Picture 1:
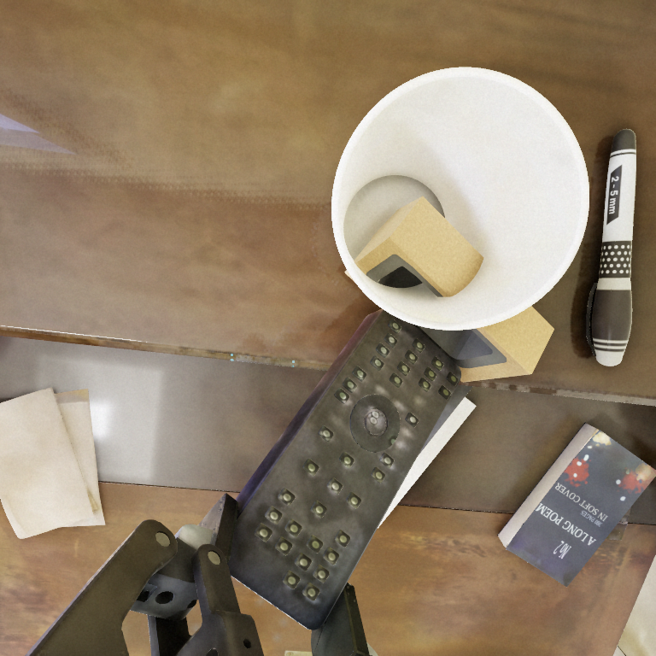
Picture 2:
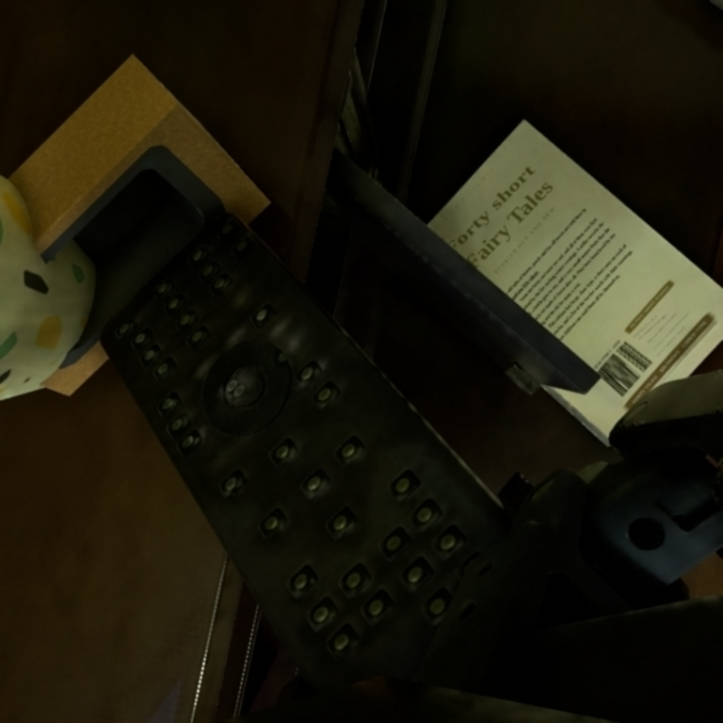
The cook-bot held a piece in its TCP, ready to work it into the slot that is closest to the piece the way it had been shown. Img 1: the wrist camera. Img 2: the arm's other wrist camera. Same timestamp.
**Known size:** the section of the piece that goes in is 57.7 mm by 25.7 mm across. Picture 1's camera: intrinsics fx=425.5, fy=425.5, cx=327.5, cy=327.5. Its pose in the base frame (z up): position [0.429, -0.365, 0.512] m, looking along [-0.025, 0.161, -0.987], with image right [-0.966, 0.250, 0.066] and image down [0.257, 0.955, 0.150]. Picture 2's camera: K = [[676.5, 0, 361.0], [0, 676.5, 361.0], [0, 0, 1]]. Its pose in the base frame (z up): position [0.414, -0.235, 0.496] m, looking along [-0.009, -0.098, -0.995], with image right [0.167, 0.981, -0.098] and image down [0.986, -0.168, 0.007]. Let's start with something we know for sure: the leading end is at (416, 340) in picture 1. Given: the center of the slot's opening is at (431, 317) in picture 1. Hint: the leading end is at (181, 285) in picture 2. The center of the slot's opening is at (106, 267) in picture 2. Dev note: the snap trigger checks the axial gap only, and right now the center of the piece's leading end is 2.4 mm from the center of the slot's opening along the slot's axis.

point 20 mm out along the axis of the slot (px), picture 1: (412, 346)
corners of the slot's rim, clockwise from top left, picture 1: (373, 283), (403, 264), (495, 353), (455, 361)
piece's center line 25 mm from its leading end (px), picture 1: (393, 376)
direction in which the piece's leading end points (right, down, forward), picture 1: [0.56, -0.74, 0.38]
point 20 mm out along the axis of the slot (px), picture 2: (133, 309)
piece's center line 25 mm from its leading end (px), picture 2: (218, 334)
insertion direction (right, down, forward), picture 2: [-0.56, -0.66, 0.50]
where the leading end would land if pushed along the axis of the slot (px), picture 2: (178, 281)
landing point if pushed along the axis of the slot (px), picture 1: (418, 337)
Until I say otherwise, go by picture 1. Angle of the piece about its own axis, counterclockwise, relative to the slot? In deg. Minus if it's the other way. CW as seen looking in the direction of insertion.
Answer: -1
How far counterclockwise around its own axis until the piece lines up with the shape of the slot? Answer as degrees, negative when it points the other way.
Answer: +1
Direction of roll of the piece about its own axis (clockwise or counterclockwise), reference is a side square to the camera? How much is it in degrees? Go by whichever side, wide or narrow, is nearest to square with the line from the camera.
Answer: 23° clockwise
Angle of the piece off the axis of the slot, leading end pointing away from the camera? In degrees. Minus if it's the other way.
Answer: -1
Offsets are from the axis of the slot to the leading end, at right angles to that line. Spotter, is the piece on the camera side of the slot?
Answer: No
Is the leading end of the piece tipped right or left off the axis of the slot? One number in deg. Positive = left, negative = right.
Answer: +1
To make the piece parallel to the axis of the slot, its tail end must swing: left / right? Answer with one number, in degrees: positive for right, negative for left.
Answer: -1
